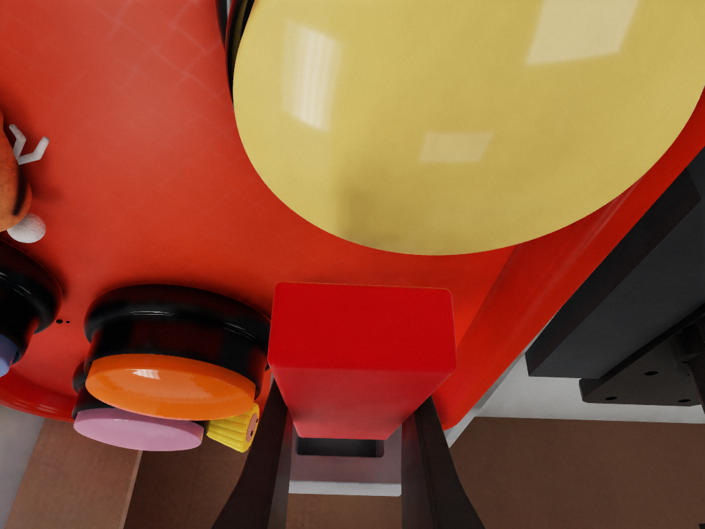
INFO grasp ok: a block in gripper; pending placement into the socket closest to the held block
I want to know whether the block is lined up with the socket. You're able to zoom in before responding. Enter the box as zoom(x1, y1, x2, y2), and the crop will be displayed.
zoom(240, 170, 550, 480)
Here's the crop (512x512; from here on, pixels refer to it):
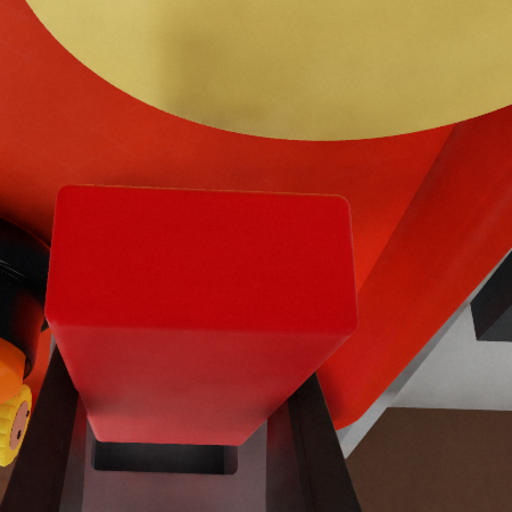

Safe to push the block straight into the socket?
Not yet. Tilt the block's rear end 6° toward the top of the picture, pivoting on its leading end. Move the block 2 mm toward the bottom of the picture. Then slide it straight in.

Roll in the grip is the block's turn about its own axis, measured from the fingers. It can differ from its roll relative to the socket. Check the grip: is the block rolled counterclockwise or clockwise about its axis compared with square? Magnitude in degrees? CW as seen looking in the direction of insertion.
0°

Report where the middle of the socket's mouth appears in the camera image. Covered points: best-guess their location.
[165, 433]

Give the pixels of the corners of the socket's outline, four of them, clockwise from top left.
[95, 393], [236, 398], [237, 475], [90, 470]

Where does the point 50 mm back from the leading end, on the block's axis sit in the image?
[183, 349]

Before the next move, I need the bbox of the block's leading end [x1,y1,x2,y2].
[94, 368, 244, 446]

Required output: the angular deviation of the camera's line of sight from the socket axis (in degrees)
13°

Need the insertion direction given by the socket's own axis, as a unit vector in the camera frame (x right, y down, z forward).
[-0.08, 0.53, 0.84]

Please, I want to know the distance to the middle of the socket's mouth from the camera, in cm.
17.5 cm

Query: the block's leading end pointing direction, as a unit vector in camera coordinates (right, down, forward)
[-0.05, 0.44, 0.90]

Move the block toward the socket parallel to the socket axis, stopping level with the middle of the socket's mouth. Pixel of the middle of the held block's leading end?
[166, 425]

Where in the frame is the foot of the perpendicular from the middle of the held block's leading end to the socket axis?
[170, 414]

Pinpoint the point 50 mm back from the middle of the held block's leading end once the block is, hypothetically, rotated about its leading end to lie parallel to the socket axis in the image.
[193, 312]
